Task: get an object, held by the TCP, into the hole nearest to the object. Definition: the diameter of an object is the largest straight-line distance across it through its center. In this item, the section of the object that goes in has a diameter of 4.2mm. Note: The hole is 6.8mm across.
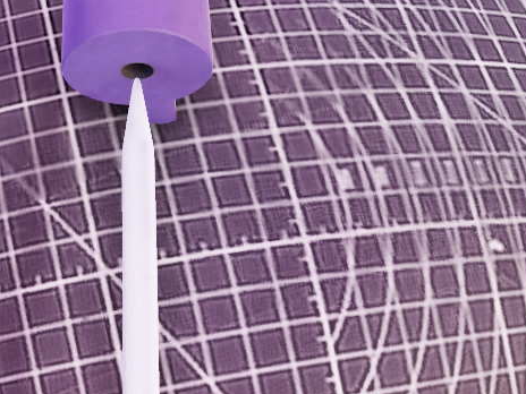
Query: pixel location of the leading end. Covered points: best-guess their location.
[136, 78]
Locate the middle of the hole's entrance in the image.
[137, 71]
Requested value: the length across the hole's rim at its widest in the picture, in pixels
32 px
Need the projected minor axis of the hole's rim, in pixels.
16 px
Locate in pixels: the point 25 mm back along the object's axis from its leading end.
[138, 178]
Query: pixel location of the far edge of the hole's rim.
[137, 79]
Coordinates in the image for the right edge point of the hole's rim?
[153, 71]
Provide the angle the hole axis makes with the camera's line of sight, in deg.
58°
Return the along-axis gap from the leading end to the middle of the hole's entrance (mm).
3.0 mm
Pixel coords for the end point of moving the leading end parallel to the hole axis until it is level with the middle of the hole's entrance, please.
[136, 67]
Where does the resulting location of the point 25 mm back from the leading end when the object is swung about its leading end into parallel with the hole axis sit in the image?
[139, 184]
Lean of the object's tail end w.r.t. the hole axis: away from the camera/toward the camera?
Toward
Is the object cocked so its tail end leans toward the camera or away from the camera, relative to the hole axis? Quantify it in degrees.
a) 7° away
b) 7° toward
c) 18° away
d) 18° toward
b
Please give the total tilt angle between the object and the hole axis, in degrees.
7°
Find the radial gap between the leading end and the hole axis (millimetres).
1.6 mm
